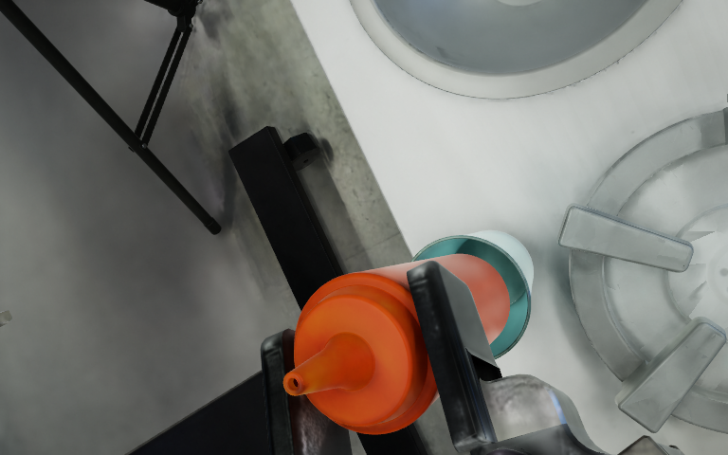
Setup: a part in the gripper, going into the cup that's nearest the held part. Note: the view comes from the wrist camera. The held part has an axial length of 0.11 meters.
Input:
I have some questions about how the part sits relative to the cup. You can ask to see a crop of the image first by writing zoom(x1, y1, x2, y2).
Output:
zoom(190, 65, 580, 455)
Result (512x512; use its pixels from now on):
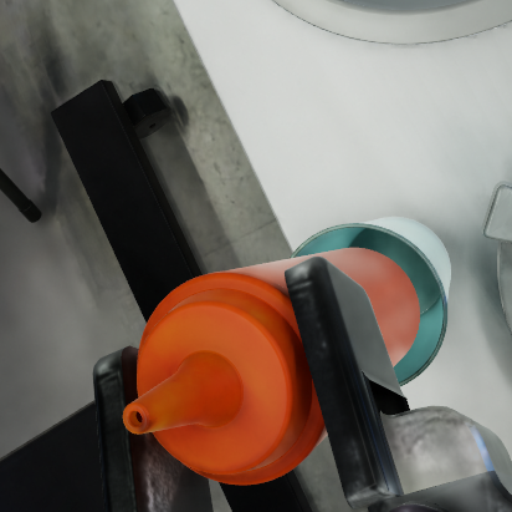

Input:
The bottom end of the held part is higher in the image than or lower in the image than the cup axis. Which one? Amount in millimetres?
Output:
0.3 mm higher

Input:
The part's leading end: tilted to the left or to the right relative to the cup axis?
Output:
right

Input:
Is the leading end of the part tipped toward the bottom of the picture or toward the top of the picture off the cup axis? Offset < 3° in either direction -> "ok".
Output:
down

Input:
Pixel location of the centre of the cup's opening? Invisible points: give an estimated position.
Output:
(358, 309)

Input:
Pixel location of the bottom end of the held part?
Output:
(356, 310)

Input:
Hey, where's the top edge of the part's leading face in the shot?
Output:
(358, 247)

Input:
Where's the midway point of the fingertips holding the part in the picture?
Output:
(227, 319)

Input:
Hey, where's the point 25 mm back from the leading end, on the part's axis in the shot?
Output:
(330, 324)

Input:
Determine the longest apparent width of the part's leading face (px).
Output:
129

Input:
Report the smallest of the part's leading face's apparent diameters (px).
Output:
121

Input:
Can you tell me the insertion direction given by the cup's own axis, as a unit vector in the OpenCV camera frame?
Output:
[0.36, -0.09, 0.93]

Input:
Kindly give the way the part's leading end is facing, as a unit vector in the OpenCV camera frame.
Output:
[0.41, -0.01, 0.91]

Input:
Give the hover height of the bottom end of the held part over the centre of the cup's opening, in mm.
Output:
3.1

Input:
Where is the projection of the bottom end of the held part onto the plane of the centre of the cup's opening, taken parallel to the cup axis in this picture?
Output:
(358, 307)

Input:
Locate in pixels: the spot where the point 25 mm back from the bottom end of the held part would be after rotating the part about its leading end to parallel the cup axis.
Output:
(335, 332)

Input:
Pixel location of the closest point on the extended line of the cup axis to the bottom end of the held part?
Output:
(355, 311)
